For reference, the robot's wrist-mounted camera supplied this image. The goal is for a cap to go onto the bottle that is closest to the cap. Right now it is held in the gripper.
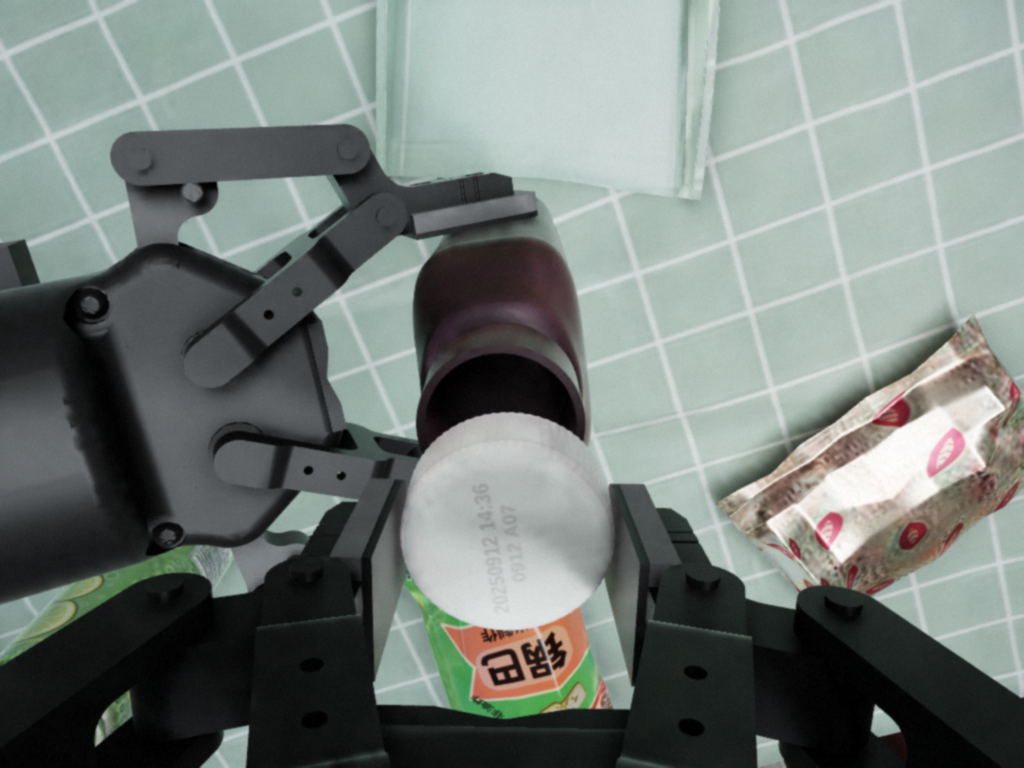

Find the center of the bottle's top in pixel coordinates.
[500, 425]
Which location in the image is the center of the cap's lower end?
[508, 503]
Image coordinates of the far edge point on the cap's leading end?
[506, 588]
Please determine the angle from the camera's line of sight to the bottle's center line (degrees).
22.1°
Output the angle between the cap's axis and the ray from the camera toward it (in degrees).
29.5°
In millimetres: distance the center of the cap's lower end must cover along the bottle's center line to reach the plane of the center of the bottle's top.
3.4 mm
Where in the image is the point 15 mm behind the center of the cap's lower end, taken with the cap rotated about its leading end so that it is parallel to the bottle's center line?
[508, 541]
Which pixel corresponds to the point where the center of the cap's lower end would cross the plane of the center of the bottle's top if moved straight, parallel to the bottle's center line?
[508, 496]
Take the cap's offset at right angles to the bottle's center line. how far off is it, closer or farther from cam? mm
farther, 16.0 mm
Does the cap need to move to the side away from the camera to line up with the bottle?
No
